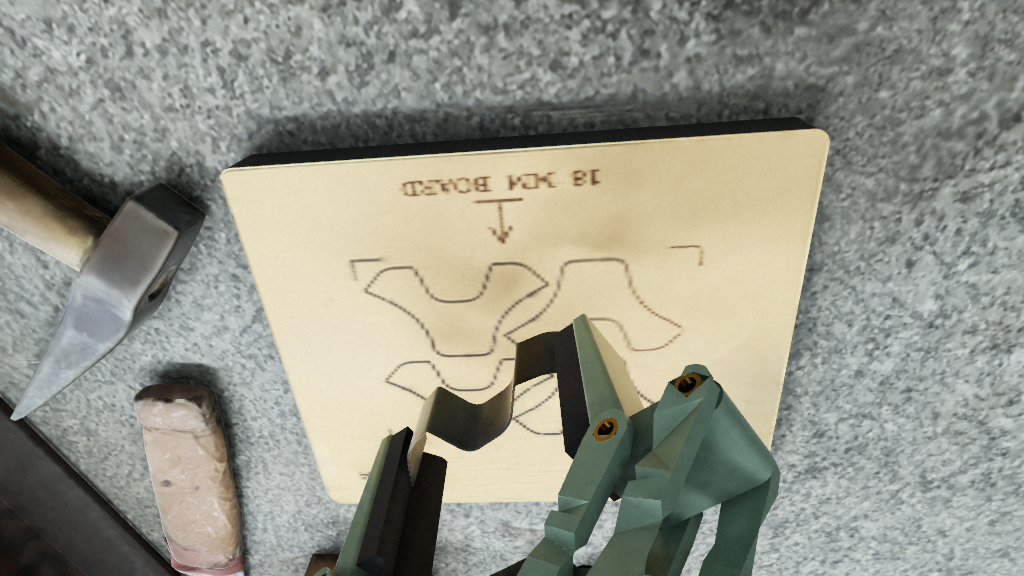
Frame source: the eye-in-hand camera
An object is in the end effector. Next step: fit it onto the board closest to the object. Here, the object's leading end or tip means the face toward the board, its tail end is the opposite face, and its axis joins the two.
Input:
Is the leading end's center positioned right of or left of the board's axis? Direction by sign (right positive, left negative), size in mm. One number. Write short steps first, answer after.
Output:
Leading end at (488, 379), board at (527, 357)
Gap along the axis ≈ 28.2 mm
Pushed straight on, it lands at (494, 333)
Its miss has a component of 34.7 px left
Scale that way ≈ 2.54 px/mm
Offset = 34.7 / 2.54 = 13.7 mm
Final answer: -13.7
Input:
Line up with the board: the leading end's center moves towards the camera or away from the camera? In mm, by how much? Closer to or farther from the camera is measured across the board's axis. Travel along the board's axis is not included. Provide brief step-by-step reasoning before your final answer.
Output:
Leading end at (488, 379), board at (527, 357)
Gap along the axis ≈ 28.2 mm
Pushed straight on, it lands at (494, 333)
Its miss has a component of 20.5 px towards the camera
Scale that way ≈ 2.1 px/mm
Offset = 20.5 / 2.1 = 9.8 mm
Final answer: away, 9.8 mm
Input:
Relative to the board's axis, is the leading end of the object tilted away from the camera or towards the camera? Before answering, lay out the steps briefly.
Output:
If it were straight, the object would be seen about 39° from end-on
It's seen about 35° from end-on
Its tail end leans 39 - 35 = 4° towards the camera, so its leading end points away from the camera
Final answer: away
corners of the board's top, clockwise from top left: (213, 168), (834, 126), (761, 499), (330, 505)
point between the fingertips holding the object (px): (497, 389)
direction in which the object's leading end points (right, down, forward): [0.05, -0.43, 0.90]
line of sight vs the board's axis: 36°
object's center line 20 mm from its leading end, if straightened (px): (482, 419)
